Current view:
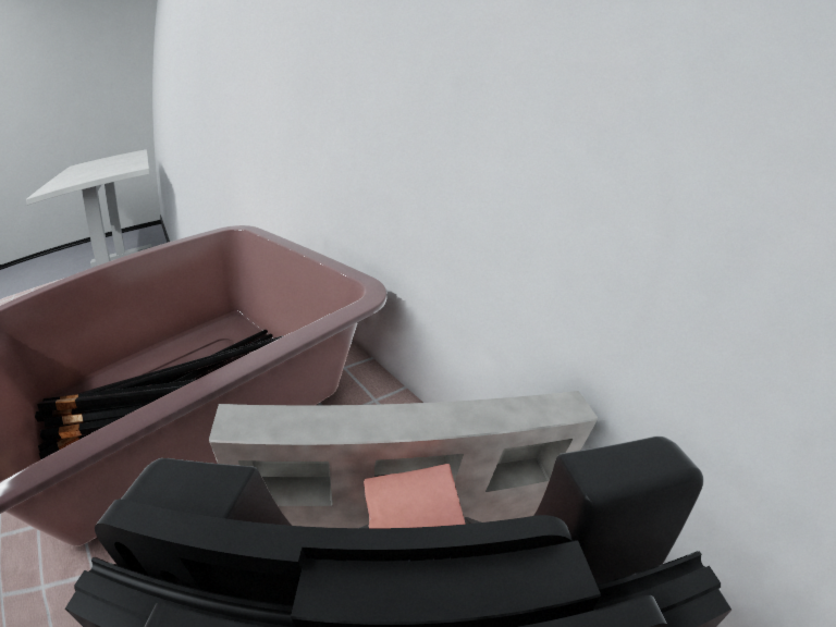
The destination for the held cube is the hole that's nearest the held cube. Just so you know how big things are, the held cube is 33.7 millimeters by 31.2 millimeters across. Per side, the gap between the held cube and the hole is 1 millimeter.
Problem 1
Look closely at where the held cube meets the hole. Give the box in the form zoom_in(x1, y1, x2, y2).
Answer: zoom_in(320, 390, 510, 580)
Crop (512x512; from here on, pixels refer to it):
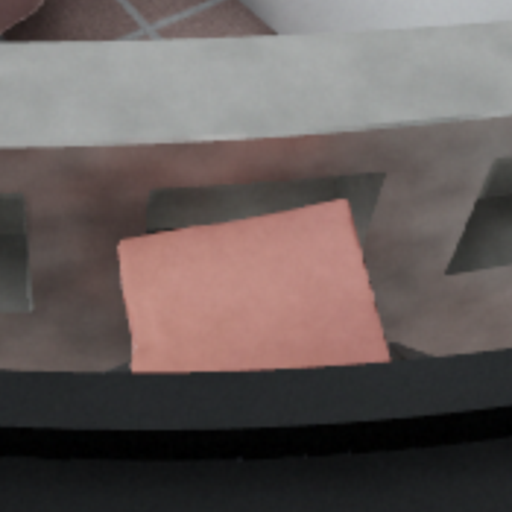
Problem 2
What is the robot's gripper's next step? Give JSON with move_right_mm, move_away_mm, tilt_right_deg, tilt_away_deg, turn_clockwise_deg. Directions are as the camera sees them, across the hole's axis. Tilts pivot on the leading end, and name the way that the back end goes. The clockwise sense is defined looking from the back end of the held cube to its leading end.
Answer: {"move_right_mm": 3.0, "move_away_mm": 0.2, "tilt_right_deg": 1, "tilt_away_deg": -5, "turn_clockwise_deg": 13}
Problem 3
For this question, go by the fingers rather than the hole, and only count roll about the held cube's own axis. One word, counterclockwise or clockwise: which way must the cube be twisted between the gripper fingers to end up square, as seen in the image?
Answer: clockwise
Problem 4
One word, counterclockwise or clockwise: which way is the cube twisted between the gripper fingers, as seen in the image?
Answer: counterclockwise
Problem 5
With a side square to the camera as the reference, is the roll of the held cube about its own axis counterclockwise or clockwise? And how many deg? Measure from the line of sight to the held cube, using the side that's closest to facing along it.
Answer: Counterclockwise, 0.9°
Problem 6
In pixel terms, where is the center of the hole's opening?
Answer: (257, 245)
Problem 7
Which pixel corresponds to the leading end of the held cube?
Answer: (242, 265)
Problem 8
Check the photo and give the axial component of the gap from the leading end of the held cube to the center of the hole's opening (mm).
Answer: 3.3 mm
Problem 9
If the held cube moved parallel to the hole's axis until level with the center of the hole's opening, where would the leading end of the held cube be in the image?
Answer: (238, 248)
